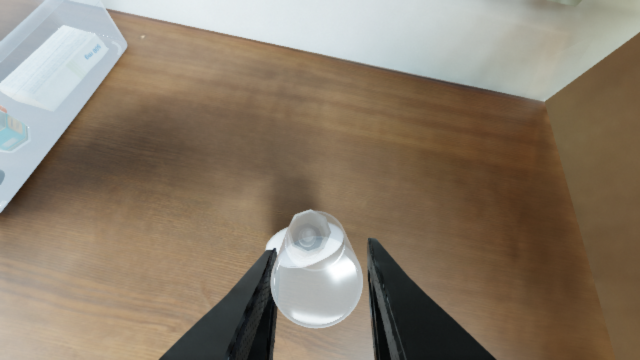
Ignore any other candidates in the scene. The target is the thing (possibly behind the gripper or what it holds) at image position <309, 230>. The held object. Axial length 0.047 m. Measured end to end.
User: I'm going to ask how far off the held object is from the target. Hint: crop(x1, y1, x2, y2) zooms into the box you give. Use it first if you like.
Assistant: crop(240, 120, 450, 330)
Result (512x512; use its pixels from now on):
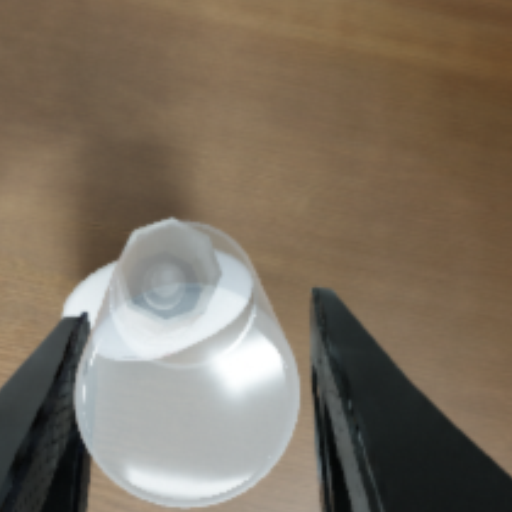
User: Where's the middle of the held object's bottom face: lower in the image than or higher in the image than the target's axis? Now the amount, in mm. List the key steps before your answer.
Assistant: Lower end at (184, 295), target at (169, 270)
Gap along the axis ≈ 15.6 mm
Pushed straight on, it lands at (178, 304)
Its miss has a component of 33.8 px down in the image
Scale that way ≈ 4.25 px/mm
Offset = 33.8 / 4.25 = 8.0 mm
Answer: 8.0 mm lower
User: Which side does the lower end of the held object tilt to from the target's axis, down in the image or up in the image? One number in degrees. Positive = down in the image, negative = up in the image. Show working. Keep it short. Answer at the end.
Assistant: Lower end at (184, 295)
30 mm back along its center line: (186, 350)
If it were straight, that would be at (199, 270)
The difference has a component of 78.4 px down in the image
At about 6.44 px/mm, that's 78.4 / 6.44 = 12.2 mm
Its tail end leans asin(12.2 / 30) = 24° that way, so its lower end points up in the image
Answer: -24
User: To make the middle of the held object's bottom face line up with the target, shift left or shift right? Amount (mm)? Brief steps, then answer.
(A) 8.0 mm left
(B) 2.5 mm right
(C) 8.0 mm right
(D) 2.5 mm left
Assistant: Lower end at (184, 295), target at (169, 270)
Gap along the axis ≈ 15.6 mm
Pushed straight on, it lands at (178, 304)
Its miss has a component of 10.3 px right
Scale that way ≈ 4.17 px/mm
Offset = 10.3 / 4.17 = 2.5 mm
Answer: D
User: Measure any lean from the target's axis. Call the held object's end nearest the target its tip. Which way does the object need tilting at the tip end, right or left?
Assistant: Left
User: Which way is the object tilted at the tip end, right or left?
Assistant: Right
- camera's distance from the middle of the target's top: 14.0 cm
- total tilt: 24 degrees
